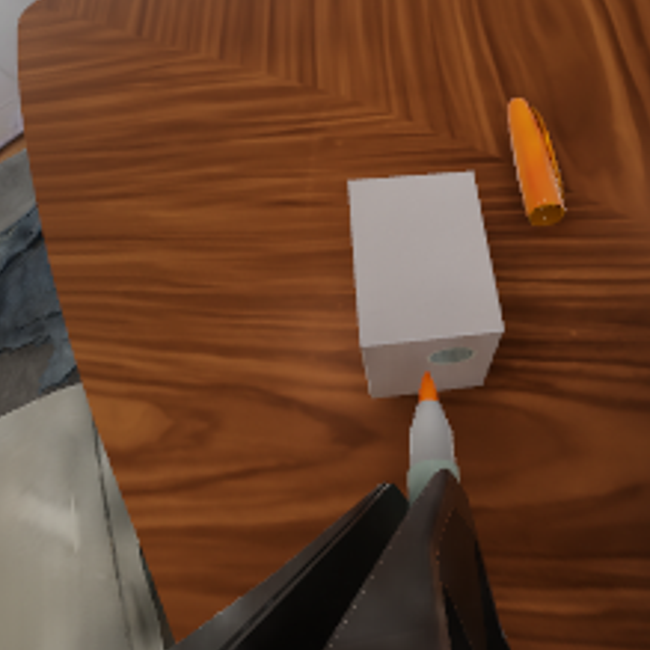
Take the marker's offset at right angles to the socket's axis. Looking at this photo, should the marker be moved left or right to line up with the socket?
It should be moved right.

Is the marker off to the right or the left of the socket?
It's off to the left.

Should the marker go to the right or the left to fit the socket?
It should go to the right.

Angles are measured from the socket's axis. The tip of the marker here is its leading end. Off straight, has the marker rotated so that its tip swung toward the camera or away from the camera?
Away from the camera

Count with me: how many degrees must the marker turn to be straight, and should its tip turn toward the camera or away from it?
12 degrees, toward the camera.

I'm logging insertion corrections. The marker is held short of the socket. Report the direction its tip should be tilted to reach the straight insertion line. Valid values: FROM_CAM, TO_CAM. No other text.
TO_CAM

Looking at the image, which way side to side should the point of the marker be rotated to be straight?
Left

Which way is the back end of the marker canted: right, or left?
It's canted left.

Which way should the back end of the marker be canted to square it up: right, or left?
It should be canted right.
